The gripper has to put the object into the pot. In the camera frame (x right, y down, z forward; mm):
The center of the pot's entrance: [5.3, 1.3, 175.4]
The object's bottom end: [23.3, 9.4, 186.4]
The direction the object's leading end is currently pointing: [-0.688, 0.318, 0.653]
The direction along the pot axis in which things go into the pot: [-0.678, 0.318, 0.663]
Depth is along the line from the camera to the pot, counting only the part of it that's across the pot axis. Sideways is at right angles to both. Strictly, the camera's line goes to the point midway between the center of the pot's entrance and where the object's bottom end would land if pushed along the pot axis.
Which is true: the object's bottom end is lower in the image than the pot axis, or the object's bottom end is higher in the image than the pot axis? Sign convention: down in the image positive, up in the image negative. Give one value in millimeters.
13.6

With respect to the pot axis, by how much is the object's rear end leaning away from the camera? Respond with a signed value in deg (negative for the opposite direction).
1

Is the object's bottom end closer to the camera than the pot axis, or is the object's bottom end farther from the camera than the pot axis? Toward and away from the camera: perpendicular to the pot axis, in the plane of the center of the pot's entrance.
farther
